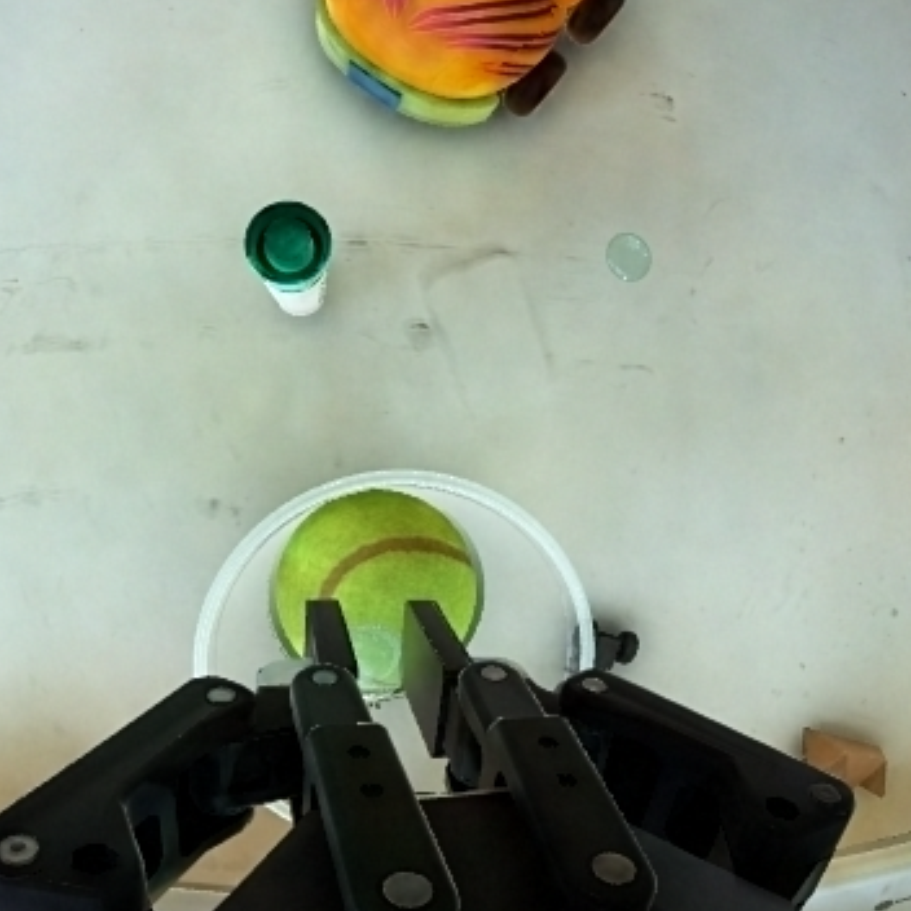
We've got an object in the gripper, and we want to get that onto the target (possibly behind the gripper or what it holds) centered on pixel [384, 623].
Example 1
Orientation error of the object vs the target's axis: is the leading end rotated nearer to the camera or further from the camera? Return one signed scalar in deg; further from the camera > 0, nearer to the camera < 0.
-7.2
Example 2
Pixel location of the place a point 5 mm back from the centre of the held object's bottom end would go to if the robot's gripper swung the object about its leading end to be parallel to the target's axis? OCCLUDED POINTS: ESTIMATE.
(366, 665)
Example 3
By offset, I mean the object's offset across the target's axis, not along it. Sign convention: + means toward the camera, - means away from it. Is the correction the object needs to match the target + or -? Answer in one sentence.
The correction is -.
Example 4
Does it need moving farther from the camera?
Yes.
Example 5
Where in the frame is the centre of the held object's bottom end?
(364, 657)
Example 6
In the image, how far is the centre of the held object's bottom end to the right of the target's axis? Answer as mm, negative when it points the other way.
-7
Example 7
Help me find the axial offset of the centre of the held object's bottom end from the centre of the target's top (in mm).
28
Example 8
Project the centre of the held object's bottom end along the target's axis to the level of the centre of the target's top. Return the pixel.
(358, 619)
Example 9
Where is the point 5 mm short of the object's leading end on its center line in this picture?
(367, 667)
